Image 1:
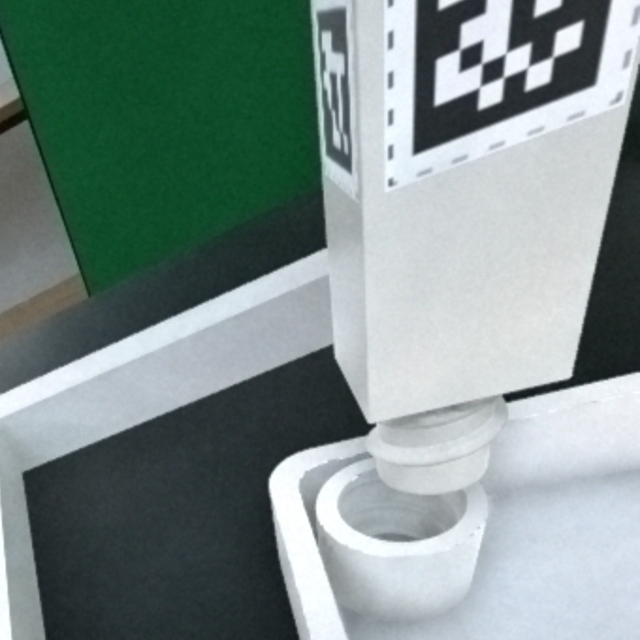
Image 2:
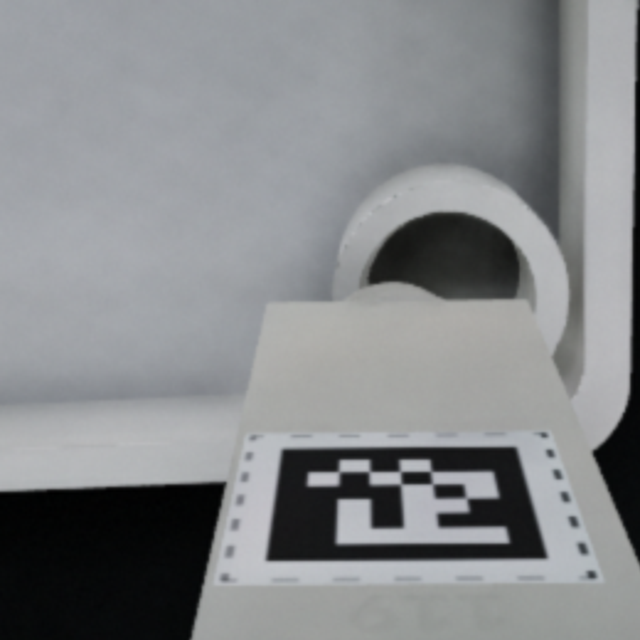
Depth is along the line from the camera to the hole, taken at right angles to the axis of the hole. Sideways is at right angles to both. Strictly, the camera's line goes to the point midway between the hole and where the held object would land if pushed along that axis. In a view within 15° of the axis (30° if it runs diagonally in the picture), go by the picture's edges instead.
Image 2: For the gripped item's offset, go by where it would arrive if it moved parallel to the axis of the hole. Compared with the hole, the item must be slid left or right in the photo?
Right

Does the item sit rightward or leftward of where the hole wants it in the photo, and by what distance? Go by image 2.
Leftward, 7.5 mm

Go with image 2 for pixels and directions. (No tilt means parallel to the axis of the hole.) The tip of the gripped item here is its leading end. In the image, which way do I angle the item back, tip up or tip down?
Tip down

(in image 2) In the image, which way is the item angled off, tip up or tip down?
Tip up

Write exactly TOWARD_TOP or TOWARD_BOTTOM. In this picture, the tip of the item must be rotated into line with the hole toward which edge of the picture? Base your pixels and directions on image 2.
TOWARD_BOTTOM

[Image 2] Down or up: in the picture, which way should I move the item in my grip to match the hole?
up
